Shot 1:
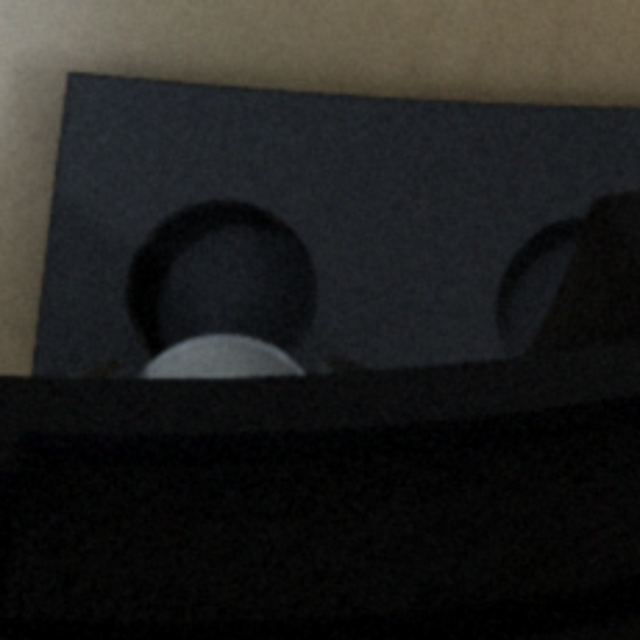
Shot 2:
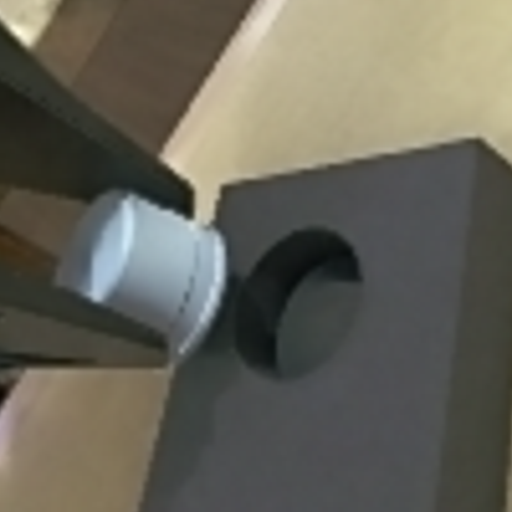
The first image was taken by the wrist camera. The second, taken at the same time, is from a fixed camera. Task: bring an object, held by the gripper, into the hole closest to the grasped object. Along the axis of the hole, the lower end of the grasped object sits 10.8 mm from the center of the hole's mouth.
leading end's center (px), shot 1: [222, 424]
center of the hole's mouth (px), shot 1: [221, 292]
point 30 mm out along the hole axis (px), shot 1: [221, 295]
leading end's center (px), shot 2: [181, 296]
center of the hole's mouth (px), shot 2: [295, 301]
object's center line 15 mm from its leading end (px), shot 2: [122, 271]
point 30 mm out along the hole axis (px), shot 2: [192, 239]
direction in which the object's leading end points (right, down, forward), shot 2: [0.82, 0.42, 0.37]
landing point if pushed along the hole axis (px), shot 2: [216, 315]
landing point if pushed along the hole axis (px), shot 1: [222, 416]

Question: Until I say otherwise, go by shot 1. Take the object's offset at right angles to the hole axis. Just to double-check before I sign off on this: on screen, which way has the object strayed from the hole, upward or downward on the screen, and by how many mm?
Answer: Downward, 22.1 mm

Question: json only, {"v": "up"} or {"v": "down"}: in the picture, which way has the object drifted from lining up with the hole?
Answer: {"v": "down"}

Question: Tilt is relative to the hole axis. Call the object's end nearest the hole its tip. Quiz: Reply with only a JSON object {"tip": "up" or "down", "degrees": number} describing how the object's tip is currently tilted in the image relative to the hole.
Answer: {"tip": "up", "degrees": 11}

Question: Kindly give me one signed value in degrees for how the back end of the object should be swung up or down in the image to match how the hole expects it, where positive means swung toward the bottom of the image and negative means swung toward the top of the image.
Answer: -11°

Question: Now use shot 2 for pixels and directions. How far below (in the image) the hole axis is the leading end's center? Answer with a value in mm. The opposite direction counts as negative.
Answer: +10.8

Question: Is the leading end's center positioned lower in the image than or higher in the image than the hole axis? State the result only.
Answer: lower
